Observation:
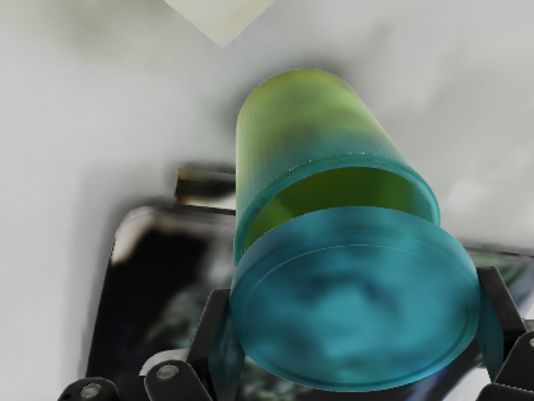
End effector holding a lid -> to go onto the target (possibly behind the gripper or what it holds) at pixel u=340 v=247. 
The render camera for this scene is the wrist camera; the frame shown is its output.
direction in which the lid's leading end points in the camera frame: [-0.07, -0.71, 0.70]
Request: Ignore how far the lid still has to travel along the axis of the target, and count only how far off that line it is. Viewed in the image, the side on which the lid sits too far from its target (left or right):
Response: Left
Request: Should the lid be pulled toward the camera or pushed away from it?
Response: pulled
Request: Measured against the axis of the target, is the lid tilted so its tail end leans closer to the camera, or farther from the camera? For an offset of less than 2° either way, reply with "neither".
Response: closer
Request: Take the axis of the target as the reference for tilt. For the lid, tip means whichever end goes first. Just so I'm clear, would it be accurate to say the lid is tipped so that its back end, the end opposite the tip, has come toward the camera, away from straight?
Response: Yes
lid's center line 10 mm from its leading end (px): [356, 326]
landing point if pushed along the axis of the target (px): [339, 253]
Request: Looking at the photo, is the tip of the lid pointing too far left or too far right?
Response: It's pointing too far right.
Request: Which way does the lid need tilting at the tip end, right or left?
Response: Left
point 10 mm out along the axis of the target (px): [348, 269]
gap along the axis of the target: 19.7 mm
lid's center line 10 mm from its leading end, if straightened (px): [364, 326]
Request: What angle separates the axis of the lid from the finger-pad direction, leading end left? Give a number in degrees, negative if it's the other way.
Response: 0
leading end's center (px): [355, 299]
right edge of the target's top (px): [441, 213]
